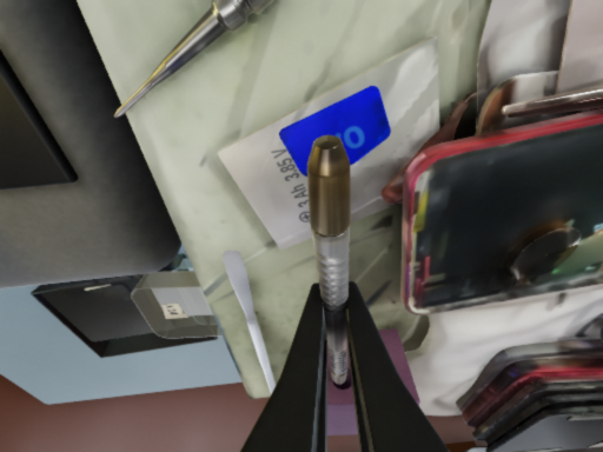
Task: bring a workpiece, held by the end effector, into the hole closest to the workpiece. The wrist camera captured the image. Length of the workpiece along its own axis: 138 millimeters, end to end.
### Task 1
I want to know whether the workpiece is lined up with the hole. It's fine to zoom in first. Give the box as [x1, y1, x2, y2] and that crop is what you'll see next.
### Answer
[270, 300, 390, 420]
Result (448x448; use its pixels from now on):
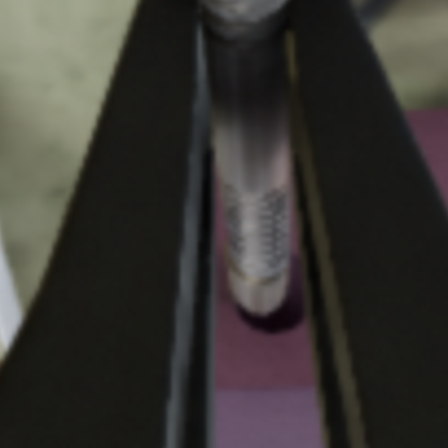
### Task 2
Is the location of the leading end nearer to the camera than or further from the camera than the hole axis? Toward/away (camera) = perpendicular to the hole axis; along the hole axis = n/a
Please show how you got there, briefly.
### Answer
Leading end at [259, 291], hole at [271, 288]
Gap along the axis ≈ 2.9 mm
Pushed straight in, it lands at [260, 301]
Its miss has a component of 12.5 px nearer to the camera
Scale that way ≈ 7.36 px/mm
Offset = 12.5 / 7.36 = 1.7 mm
Answer: Nearer
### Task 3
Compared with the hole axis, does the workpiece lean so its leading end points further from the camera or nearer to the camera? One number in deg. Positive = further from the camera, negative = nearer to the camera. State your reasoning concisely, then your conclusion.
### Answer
If it were straight, the workpiece would be seen about 24° from end-on
It's seen about 13° from end-on
Its back end leans 24 - 13 = 11° nearer to the camera, so its leading end points further from the camera
Answer: 11
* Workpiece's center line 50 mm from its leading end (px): [253, 168]
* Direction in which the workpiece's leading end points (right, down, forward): [0.12, 0.67, 0.73]
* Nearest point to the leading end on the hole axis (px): [270, 278]
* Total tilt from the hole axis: 11 degrees
